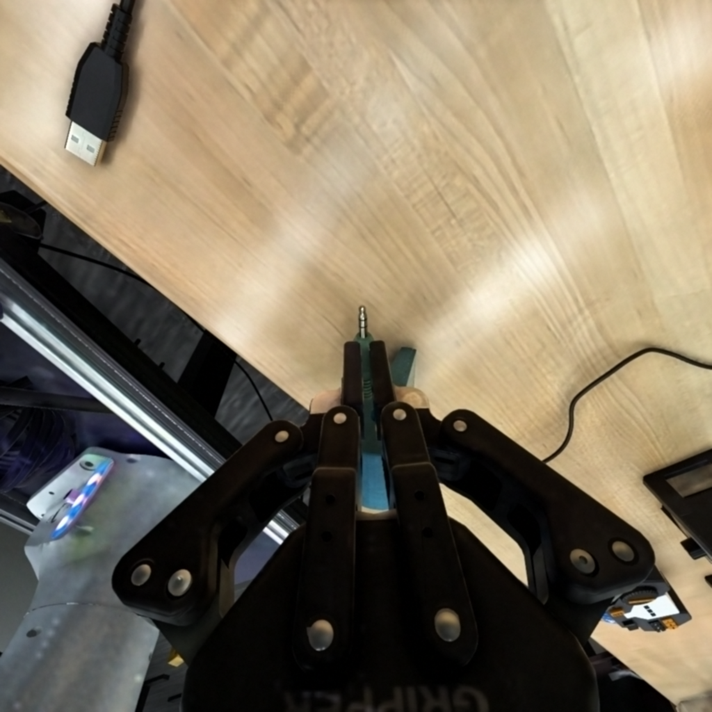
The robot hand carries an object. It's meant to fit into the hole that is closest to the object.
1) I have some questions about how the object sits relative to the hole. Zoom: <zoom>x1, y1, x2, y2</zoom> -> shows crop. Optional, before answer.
<zoom>310, 330, 410, 430</zoom>
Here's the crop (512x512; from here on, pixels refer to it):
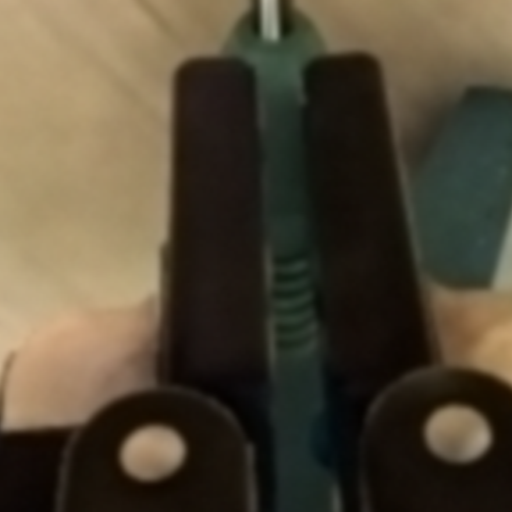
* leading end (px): (288, 337)
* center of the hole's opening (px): (359, 437)
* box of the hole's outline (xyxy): [306, 400, 412, 477]
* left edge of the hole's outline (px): (305, 438)
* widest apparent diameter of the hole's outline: 106 px
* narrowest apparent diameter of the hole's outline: 77 px
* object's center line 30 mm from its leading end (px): (276, 88)
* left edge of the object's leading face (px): (257, 338)
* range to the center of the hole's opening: 18.0 cm
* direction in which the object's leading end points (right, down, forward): [0.05, 0.75, 0.66]
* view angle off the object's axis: 43 deg
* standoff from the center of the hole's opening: 8.6 mm
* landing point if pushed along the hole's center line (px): (290, 404)
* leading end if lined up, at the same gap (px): (358, 370)
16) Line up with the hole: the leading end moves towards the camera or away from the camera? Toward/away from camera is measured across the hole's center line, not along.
towards
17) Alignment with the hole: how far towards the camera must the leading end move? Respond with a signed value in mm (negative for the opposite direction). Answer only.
4.4
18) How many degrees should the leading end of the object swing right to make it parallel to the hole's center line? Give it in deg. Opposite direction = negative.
0
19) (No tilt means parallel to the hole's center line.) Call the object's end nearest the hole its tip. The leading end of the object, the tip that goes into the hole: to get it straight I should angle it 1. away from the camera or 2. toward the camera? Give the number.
2
